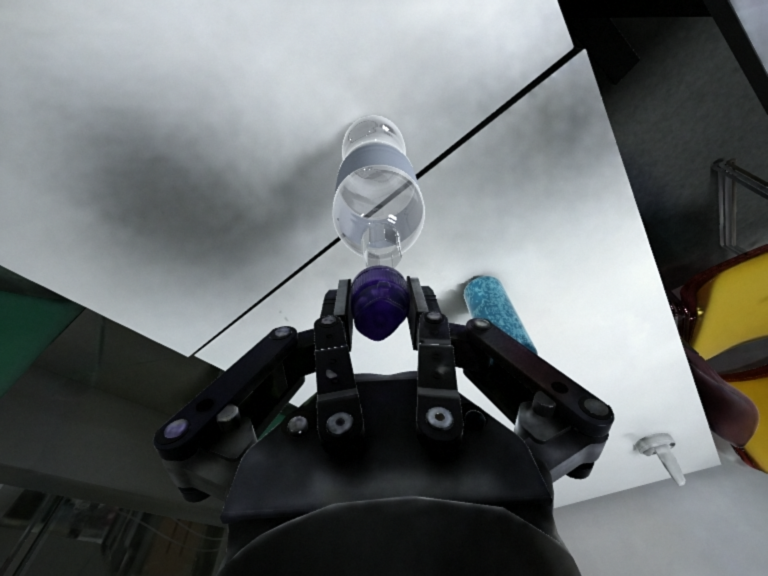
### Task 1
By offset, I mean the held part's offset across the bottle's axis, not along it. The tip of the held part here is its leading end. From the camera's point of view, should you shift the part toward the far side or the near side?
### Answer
The far side

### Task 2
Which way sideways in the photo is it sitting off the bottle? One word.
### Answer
left

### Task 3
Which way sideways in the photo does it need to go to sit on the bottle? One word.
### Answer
right

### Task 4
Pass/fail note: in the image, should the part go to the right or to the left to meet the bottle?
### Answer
To the right

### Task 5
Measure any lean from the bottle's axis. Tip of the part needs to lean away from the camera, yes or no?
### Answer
No

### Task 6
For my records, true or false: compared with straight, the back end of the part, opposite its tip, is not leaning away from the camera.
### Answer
True

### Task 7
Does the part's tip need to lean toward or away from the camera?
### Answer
It needs to lean toward the camera.
